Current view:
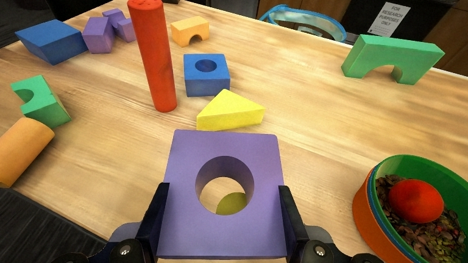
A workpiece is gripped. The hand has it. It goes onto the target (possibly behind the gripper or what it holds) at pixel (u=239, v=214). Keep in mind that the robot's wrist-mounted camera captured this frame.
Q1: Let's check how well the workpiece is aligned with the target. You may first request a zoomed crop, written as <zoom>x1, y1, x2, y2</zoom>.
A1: <zoom>140, 103, 300, 263</zoom>
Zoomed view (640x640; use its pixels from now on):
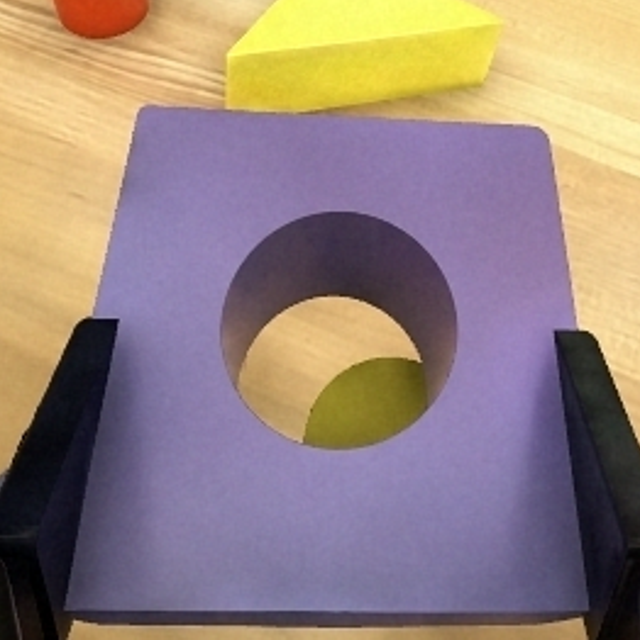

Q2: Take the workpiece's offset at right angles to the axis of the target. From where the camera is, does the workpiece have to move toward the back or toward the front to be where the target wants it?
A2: front

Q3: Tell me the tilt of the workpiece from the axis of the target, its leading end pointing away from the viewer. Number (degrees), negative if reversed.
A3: 3

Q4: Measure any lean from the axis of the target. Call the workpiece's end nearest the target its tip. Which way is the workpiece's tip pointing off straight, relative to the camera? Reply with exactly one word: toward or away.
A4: away

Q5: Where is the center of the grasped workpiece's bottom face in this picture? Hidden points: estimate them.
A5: (332, 389)

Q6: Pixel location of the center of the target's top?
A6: (396, 446)

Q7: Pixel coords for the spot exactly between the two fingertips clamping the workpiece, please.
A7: (338, 338)

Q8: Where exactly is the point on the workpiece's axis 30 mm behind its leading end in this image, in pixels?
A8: (338, 337)

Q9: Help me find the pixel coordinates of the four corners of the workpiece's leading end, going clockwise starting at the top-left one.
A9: (165, 204), (507, 218), (547, 629), (91, 625)

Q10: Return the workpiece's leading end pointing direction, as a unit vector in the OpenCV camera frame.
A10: [-0.08, 0.56, 0.82]

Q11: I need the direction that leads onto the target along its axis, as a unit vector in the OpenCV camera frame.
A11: [-0.09, 0.61, 0.79]

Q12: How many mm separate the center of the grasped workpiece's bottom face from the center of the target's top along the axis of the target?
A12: 16.4 mm

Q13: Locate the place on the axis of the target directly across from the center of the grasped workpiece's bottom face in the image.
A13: (405, 421)

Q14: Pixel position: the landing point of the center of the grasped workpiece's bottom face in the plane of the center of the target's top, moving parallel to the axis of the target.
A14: (329, 416)
